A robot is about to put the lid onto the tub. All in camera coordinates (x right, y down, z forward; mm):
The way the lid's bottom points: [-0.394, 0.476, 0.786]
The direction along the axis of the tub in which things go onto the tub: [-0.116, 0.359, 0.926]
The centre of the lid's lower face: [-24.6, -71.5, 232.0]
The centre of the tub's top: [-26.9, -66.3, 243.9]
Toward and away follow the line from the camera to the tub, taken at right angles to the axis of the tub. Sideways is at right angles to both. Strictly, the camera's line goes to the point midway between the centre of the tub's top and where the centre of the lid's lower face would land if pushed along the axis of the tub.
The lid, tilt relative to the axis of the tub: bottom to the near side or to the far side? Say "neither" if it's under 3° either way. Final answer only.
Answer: Near side

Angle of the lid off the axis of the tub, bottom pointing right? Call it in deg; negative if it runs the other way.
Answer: -17

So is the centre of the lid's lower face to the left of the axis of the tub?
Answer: No

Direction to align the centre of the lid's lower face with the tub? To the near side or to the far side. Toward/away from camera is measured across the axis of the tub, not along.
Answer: Near side
